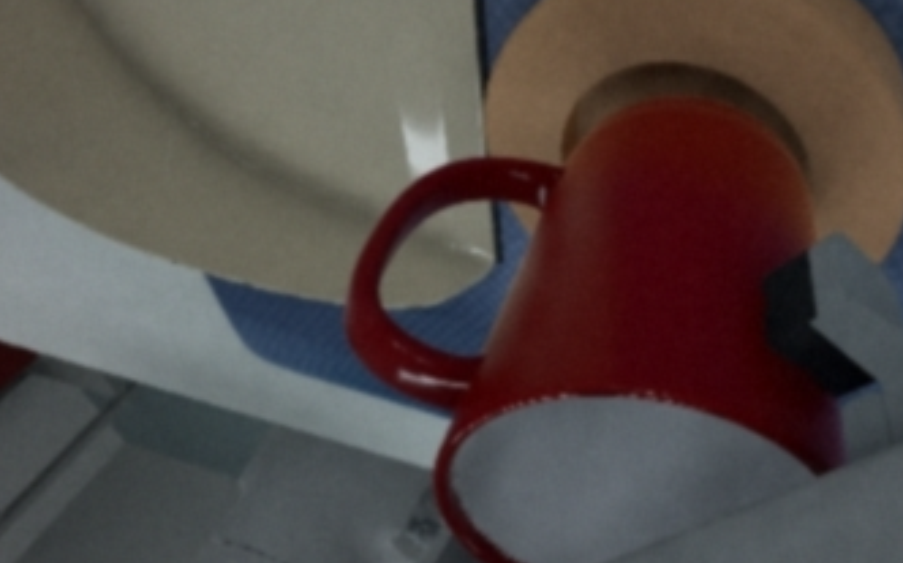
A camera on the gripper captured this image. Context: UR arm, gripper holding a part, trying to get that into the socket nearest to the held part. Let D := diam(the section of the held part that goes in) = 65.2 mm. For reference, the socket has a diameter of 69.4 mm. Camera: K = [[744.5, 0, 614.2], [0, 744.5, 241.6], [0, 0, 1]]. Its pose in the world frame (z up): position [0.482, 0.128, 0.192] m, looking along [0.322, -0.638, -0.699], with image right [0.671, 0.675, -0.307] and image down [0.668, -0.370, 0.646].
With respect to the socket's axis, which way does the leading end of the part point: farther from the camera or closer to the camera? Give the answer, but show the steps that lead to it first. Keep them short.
Leading end at [683, 198]
50 mm back along its center line: [664, 333]
If it were straight, that would be at [626, 338]
The difference has a component of 16.0 px closer to the camera
At about 2.95 px/mm, that's 16.0 / 2.95 = 5.4 mm
Its tail end leans asin(5.4 / 50) = 6° that way, so its leading end points farther from the camera
Answer: Farther

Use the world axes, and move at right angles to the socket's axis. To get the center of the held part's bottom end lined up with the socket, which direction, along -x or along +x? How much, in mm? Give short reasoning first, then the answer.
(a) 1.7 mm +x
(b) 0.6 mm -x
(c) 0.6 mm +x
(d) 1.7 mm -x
Move right ≈ -2.6 mm, along [0.85, 0.52, 0.00]
Move farther from the camera ≈ 1.0 mm, along [0.52, -0.85, 0.00]
x: -2.6 × 0.85 + 1.0 × 0.52 = -1.7 mm
Answer: d

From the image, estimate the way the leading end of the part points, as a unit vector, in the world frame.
[-0.06, -0.16, -0.98]

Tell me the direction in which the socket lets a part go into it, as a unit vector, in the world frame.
[0.00, 0.00, -1.00]

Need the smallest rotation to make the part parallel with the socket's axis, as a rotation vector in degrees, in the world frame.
[9, -3, 0]

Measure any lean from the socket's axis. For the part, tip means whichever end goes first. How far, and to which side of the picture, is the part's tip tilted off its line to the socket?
8° to the left
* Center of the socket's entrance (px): [680, 178]
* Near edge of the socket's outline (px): [723, 73]
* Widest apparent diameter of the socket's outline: 257 px
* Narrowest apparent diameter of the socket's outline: 201 px
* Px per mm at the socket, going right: 3.7
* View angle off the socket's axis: 39°
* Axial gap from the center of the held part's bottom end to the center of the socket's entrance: 8.6 mm
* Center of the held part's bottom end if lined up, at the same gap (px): [672, 197]
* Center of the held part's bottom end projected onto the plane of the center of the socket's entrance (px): [690, 179]
